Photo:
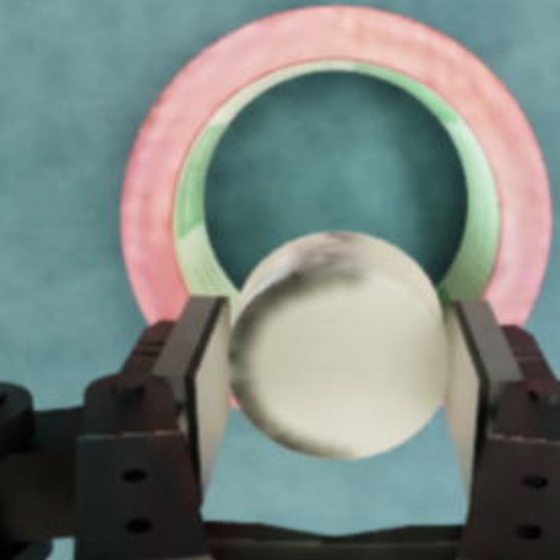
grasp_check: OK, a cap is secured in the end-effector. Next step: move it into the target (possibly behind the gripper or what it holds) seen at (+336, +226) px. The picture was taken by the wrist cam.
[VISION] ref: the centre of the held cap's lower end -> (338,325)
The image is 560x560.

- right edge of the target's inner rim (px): (502,224)
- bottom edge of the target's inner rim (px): (336,386)
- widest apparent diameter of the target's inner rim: 332 px
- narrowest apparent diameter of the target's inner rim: 325 px
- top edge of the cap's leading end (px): (338,229)
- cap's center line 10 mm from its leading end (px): (338,349)
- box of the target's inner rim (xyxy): [171, 59, 500, 384]
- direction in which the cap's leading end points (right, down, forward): [-0.01, -0.25, 0.97]
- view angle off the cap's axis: 27 deg
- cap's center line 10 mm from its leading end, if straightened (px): (338,338)
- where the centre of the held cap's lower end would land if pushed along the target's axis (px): (337,295)
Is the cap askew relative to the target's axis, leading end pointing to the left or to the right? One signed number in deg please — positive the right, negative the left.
1
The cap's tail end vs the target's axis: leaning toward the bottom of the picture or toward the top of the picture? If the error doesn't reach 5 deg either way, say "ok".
down
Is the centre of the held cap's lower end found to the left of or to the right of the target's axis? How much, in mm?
0.3 mm right
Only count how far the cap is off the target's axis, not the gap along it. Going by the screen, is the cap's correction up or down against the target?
The correction is up on the screen.
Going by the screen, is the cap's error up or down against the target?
The error is down on the screen.
